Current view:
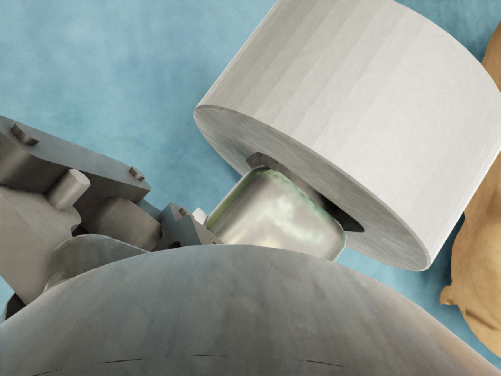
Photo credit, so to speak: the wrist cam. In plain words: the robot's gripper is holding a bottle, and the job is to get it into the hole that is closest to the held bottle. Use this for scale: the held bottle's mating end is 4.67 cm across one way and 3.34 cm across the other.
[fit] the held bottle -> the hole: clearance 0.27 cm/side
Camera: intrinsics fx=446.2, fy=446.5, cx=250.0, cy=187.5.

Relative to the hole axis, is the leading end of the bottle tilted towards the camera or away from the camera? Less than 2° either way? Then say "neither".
neither
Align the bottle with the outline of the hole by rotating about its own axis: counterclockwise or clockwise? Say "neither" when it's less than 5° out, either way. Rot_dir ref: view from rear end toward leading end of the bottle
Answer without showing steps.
neither
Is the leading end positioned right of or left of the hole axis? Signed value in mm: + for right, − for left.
0.6
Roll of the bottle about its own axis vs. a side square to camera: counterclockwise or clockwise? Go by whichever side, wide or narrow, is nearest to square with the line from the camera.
clockwise
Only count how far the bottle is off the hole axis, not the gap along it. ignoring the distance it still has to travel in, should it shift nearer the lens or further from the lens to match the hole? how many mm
further from the lens, 3.8 mm
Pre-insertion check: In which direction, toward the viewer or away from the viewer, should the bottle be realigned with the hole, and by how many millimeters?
Away from the viewer, 3.8 mm
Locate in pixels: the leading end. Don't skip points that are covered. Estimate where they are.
(299, 200)
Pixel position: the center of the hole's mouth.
(302, 194)
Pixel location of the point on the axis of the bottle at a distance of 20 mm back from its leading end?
(268, 239)
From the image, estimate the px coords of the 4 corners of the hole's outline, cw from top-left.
(242, 161), (261, 148), (373, 233), (334, 229)
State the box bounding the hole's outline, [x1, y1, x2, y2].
[242, 148, 373, 233]
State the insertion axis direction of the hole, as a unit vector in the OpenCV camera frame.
[0.57, -0.81, 0.16]
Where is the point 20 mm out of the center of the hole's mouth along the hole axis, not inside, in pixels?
(274, 235)
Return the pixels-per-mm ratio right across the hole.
2.5
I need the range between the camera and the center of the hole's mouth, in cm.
18.1 cm
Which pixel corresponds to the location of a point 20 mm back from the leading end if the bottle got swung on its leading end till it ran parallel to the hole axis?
(271, 242)
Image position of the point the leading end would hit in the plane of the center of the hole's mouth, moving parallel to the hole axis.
(304, 193)
